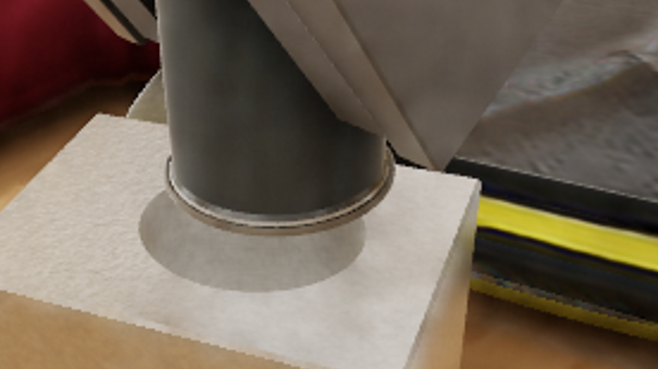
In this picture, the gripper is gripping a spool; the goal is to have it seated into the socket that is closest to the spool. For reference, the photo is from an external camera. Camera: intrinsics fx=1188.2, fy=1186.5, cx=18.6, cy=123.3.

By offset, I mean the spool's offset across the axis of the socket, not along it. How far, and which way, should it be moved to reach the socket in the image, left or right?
2.9 mm left
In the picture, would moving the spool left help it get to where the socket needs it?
Yes
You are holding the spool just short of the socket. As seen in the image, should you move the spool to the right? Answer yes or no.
No
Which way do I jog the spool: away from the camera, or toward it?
away
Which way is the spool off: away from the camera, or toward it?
toward
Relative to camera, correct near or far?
Far
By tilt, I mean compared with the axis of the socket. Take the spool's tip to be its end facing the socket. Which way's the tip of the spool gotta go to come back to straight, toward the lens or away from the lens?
Toward
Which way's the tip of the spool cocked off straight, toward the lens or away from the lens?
Away
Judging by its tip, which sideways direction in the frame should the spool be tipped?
Left
